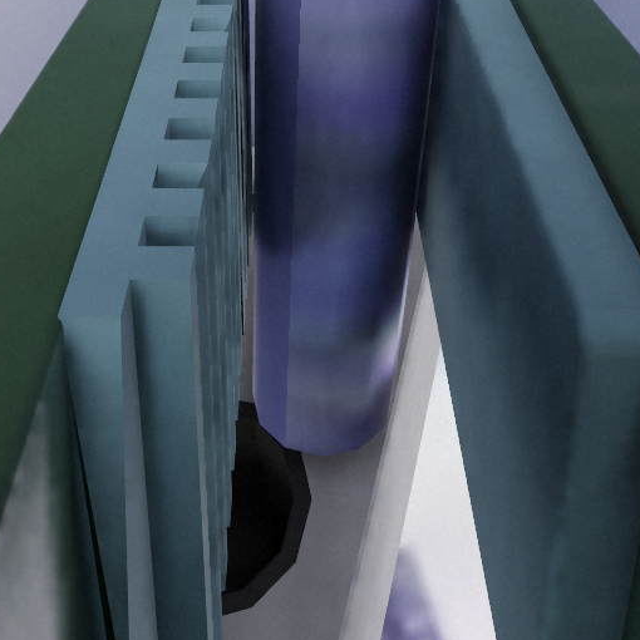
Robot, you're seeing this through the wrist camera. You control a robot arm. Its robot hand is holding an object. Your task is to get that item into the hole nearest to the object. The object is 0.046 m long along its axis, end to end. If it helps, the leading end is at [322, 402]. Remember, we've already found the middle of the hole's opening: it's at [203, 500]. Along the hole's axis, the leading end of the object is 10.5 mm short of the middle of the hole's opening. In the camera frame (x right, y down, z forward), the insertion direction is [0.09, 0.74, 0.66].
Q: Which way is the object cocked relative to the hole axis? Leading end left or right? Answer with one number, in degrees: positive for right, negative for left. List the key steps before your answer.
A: Leading end at [322, 402]
30 mm back along its center line: [337, 122]
If it were straight, that would be at [291, 162]
The difference has a component of 57.2 px right
At about 14.21 px/mm, that's 57.2 / 14.21 = 4.0 mm
Its tail end leans asin(4.0 / 30) = 8° that way, so its leading end points left
So: -8

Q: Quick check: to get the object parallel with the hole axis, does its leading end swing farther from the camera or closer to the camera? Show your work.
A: Leading end at [322, 402]
30 mm back along its center line: [337, 122]
If it were straight, that would be at [291, 162]
The difference has a component of 34.6 px farther from the camera
At about 10.19 px/mm, that's 34.6 / 10.19 = 3.4 mm
Its tail end leans asin(3.4 / 30) = 7° that way, so its leading end points closer to the camera
So: Farther

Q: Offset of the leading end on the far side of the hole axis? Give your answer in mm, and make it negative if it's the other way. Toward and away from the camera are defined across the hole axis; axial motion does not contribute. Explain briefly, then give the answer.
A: Leading end at [322, 402], hole at [203, 500]
Gap along the axis ≈ 10.5 mm
Pushed straight in, it lands at [330, 463]
Its miss has a component of 5.2 px farther from the camera
Scale that way ≈ 10.05 px/mm
Offset = 5.2 / 10.05 = 0.5 mm
So: +0.5

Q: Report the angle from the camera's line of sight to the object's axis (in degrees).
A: 40°

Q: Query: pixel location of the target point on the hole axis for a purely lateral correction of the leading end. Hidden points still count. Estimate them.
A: [185, 440]
